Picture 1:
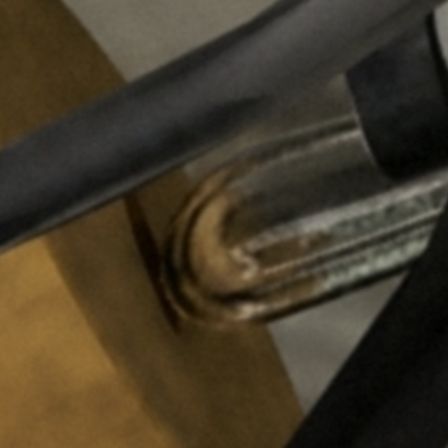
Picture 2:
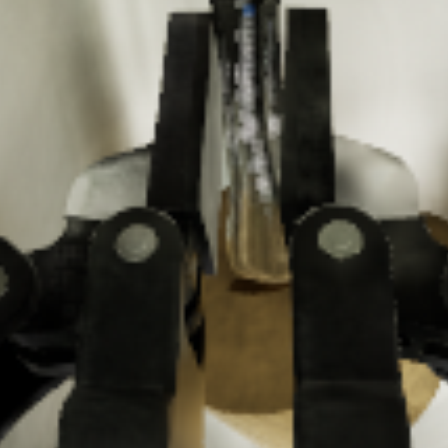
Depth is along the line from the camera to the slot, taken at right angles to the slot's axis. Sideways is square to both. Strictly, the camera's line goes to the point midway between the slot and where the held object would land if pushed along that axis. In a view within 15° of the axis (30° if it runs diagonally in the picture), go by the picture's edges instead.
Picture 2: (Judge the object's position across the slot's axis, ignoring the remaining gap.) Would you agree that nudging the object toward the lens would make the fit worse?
Yes
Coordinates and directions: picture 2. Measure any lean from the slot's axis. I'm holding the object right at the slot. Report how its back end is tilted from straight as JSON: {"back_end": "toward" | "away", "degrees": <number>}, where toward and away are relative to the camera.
{"back_end": "toward", "degrees": 15.7}
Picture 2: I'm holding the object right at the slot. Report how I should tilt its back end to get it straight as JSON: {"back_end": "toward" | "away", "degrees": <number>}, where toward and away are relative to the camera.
{"back_end": "away", "degrees": 15.7}
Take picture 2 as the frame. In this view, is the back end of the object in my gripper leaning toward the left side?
No
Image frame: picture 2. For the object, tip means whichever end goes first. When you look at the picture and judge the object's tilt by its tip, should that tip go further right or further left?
The tip should go further right.
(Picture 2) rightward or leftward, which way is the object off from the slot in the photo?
rightward
